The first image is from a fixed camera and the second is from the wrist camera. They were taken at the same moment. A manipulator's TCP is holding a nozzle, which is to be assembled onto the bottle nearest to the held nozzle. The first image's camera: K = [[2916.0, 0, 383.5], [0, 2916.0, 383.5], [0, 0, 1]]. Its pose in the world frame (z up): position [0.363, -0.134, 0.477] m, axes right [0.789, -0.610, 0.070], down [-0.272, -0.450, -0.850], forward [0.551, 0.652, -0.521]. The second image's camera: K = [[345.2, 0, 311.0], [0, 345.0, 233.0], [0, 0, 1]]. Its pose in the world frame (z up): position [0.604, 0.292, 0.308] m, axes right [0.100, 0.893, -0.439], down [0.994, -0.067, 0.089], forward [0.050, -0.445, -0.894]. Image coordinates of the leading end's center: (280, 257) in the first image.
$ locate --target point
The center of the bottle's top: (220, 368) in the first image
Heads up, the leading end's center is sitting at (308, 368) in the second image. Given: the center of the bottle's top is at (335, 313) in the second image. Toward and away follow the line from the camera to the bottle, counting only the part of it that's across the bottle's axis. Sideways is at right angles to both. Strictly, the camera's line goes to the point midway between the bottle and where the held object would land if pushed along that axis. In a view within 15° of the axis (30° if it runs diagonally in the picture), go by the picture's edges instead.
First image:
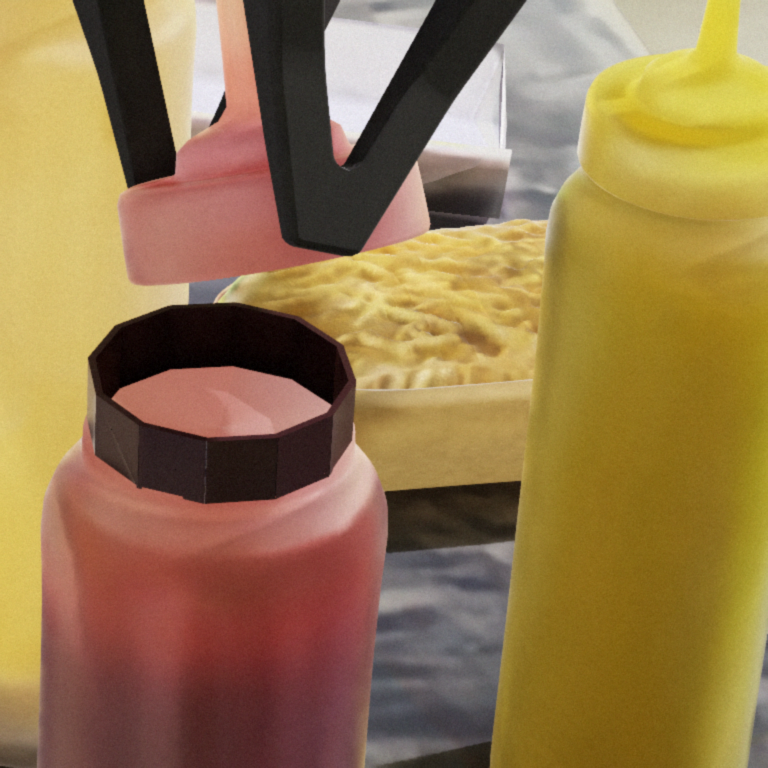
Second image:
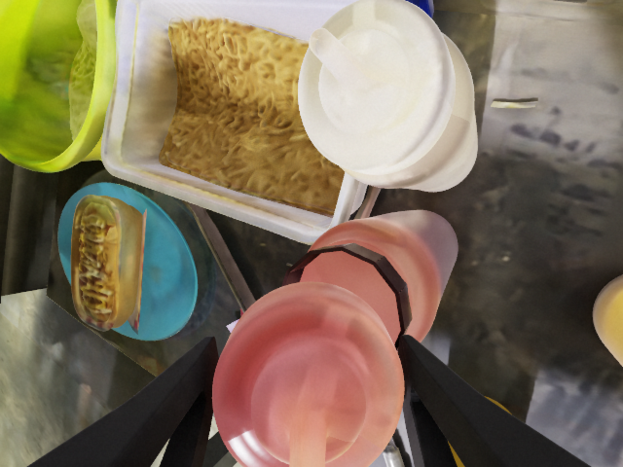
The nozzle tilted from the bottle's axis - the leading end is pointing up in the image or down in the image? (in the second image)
up
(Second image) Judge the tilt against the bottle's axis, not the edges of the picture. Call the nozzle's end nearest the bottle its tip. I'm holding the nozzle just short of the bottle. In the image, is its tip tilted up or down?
Up
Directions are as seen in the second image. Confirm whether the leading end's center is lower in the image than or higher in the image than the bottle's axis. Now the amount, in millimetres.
lower, 7.6 mm
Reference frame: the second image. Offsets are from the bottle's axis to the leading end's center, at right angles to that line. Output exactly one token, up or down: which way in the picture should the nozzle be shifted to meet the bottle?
up
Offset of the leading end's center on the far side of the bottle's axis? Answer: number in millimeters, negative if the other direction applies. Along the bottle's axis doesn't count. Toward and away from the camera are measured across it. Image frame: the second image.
+8.4
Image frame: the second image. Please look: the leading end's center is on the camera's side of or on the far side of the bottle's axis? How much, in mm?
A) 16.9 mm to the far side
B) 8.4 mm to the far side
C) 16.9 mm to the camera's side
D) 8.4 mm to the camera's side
B
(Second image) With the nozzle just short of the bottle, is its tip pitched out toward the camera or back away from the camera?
Back away from the camera
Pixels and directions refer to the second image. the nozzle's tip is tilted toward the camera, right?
no
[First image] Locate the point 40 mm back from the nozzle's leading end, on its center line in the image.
(243, 43)
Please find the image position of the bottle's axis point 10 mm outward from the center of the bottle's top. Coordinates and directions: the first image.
(223, 322)
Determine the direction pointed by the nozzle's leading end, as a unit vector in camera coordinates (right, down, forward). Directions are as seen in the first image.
[0.16, 0.97, 0.16]
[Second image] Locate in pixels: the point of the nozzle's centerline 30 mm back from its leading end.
(307, 432)
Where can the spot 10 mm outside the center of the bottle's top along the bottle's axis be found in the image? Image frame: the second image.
(324, 322)
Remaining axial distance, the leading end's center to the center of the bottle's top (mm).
21.4 mm
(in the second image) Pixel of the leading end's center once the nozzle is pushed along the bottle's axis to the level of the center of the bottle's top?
(334, 343)
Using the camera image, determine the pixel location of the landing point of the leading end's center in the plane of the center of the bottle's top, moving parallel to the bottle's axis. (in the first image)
(274, 356)
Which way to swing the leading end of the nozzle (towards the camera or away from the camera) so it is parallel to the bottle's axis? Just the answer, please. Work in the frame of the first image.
away
